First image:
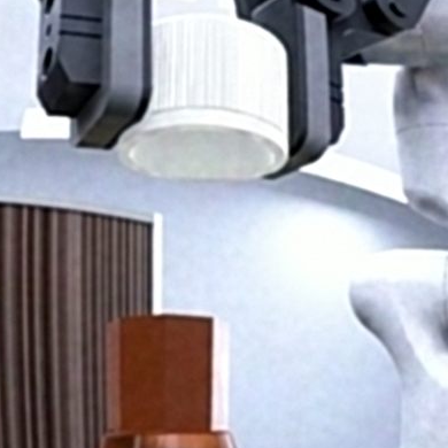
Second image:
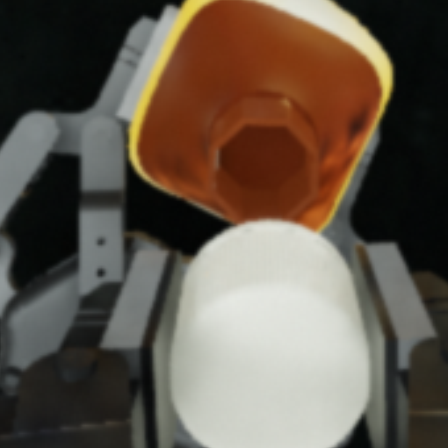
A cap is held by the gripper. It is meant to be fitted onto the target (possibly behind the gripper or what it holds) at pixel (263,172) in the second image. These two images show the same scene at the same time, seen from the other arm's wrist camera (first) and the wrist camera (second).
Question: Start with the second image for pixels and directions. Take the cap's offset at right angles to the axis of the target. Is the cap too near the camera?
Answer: No

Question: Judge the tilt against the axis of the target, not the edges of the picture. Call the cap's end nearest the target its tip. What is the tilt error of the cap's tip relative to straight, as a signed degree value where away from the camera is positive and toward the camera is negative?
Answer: -2°

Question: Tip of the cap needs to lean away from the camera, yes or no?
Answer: Yes

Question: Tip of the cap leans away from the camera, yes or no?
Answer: No
